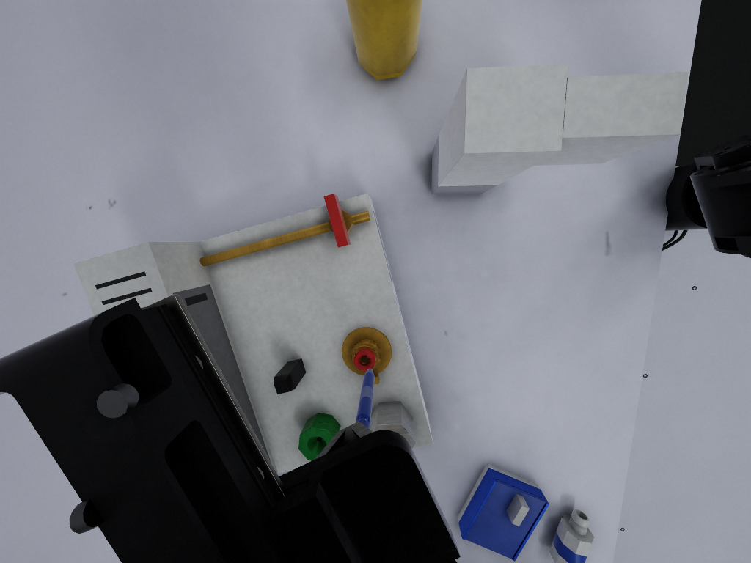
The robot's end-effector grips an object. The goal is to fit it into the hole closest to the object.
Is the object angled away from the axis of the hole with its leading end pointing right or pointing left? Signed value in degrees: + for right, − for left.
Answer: -1
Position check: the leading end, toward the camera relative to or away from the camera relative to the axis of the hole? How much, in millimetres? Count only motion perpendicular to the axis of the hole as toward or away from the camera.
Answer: 4.6 mm toward
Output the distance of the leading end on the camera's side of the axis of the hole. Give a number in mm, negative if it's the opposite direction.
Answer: 4.6
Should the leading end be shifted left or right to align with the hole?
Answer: left
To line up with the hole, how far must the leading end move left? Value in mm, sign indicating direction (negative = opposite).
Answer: 5.6
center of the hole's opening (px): [364, 361]
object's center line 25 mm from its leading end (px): [367, 388]
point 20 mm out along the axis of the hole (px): [361, 372]
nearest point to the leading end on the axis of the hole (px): [361, 374]
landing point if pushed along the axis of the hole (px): [372, 357]
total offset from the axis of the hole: 7.3 mm
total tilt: 1°
